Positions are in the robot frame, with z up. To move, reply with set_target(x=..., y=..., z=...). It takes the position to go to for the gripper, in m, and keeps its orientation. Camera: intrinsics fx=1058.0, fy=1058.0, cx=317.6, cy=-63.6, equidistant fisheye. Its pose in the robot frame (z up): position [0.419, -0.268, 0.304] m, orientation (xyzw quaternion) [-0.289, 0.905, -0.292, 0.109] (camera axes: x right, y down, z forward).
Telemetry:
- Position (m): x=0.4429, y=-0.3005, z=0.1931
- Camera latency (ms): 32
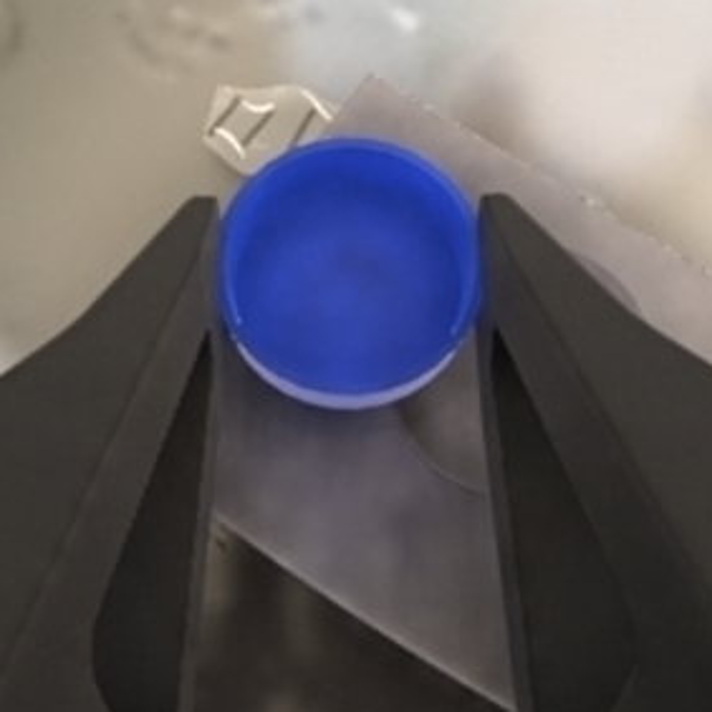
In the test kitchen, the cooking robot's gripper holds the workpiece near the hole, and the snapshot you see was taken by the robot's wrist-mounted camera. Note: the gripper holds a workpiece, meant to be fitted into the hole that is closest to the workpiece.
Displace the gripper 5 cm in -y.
set_target(x=0.4429, y=-0.3505, z=0.1931)
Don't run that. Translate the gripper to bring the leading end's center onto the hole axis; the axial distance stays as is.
set_target(x=0.4208, y=-0.3049, z=0.1931)
